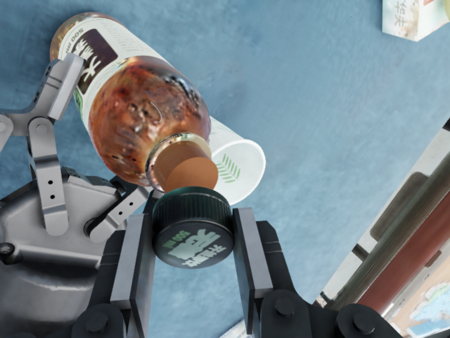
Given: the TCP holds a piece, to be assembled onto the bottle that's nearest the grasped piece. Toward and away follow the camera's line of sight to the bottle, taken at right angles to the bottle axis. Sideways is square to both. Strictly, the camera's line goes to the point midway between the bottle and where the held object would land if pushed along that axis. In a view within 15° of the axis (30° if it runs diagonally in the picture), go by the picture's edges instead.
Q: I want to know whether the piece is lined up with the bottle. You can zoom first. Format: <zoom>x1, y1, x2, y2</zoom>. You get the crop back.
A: <zoom>110, 110, 270, 270</zoom>
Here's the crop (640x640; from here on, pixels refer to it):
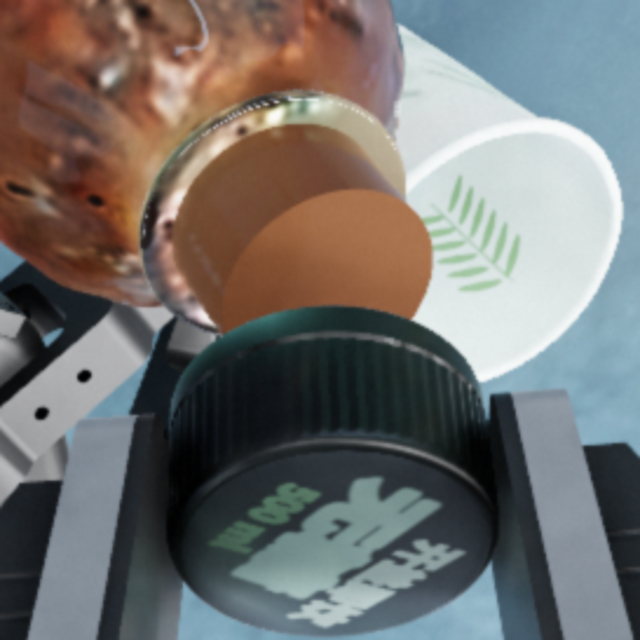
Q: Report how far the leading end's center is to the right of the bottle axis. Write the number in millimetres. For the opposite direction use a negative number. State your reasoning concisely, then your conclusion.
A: Leading end at (329, 415), bottle at (331, 289)
Gap along the axis ≈ 16.5 mm
Pushed straight on, it lands at (269, 321)
Its miss has a component of 69.1 px to the left
Scale that way ≈ 9.28 px/mm
Offset = 69.1 / 9.28 = 7.4 mm
Answer: -7.4
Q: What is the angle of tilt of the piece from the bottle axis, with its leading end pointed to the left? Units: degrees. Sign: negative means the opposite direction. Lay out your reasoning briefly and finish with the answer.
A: Leading end at (329, 415)
10 mm back along its center line: (331, 495)
If it were straight, that would be at (370, 480)
The difference has a component of 41.4 px to the left
At about 10.82 px/mm, that's 41.4 / 10.82 = 3.8 mm
Its back end leans asin(3.8 / 10) = 22° that way, so its leading end points to the right
Answer: -22
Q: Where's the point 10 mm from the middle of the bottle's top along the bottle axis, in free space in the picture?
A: (368, 342)
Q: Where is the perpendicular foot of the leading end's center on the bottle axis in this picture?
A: (395, 379)
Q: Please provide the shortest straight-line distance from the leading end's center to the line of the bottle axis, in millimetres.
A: 7.5
